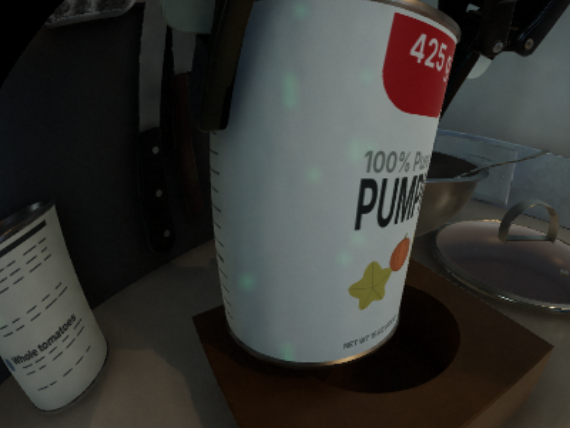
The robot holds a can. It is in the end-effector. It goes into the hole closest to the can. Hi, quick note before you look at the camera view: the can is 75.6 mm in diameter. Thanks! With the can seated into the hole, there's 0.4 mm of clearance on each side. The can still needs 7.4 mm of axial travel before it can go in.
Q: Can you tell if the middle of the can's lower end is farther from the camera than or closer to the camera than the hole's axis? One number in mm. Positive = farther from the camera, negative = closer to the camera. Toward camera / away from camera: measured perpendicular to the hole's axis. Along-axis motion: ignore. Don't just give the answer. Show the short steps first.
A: Lower end at (312, 305), hole at (373, 324)
Gap along the axis ≈ 7.4 mm
Pushed straight in, it lands at (313, 319)
Its miss has a component of 7.6 px farther from the camera
Scale that way ≈ 1.41 px/mm
Offset = 7.6 / 1.41 = 5.4 mm
Answer: 5.4

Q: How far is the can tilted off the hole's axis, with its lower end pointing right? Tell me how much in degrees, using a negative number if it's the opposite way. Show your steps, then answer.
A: Lower end at (312, 305)
50 mm back along its center line: (316, 191)
If it were straight, that would be at (305, 190)
The difference has a component of 11.3 px right
At about 2.78 px/mm, that's 11.3 / 2.78 = 4.1 mm
Its tail end leans asin(4.1 / 50) = 5° that way, so its lower end points left
Answer: -5
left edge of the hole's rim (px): (285, 328)
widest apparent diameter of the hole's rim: 175 px
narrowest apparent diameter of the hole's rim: 113 px
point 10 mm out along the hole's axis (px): (374, 306)
